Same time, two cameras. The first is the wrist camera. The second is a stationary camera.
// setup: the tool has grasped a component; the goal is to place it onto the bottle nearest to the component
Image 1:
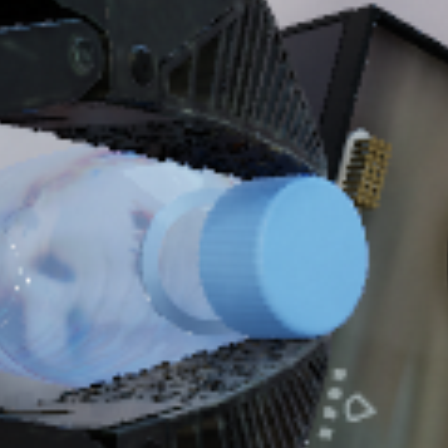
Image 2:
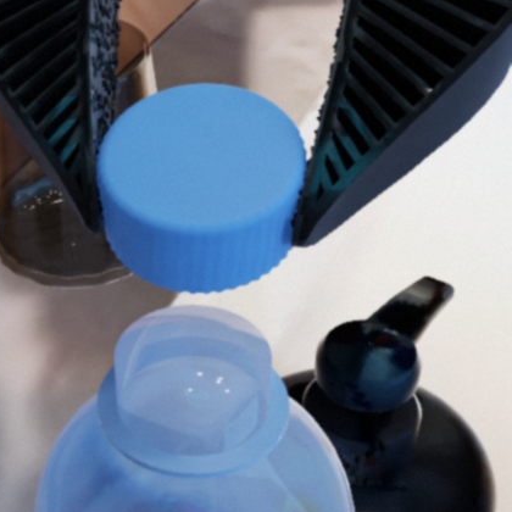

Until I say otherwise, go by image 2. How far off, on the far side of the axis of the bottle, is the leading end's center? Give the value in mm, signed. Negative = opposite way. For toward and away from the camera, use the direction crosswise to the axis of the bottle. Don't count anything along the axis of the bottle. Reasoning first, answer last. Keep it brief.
Image 2: leading end at (201, 214), bottle at (192, 355)
Image 1: leading end at (260, 258), bottle at (241, 260)
Let g be the gap along the axis, d the offset away from image 2's camera, and s the offset to the right in image 2
s ≈ 1.3 mm
In image 2 it looks 21.7 mm out along the axis: 0.73 g + 0.68 d = 21.7
In image 1 it looks 3.4 mm out along the axis: 0.51 g - 0.85 d - 0.1 s = 3.4
Solving: g = 21.6 mm, d = 8.8 mm
Answer: +8.8
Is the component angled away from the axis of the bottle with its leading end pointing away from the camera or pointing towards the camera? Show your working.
If it were straight, the component would be seen about 55° from end-on
It's seen about 40° from end-on
Its tail end leans 55 - 40 = 15° towards the camera, so its leading end points away from the camera
Answer: away
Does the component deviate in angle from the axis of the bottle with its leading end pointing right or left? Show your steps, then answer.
Leading end at (201, 214)
10 mm back along its center line: (200, 170)
If it were straight, that would be at (202, 159)
The difference has a component of 1.9 px left
At about 6.85 px/mm, that's 1.9 / 6.85 = 0.3 mm
Its tail end leans asin(0.3 / 10) = 2° that way, so its leading end points right
Answer: right
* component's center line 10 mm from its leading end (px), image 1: (301, 256)
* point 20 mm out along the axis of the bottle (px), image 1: (296, 258)
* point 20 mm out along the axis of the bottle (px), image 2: (192, 257)
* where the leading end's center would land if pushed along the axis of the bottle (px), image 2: (200, 319)
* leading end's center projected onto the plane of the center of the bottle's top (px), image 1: (201, 261)
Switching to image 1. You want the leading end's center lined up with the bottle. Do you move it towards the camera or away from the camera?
away
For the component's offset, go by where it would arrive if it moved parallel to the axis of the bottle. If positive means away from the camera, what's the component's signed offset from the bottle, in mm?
-8.8 mm
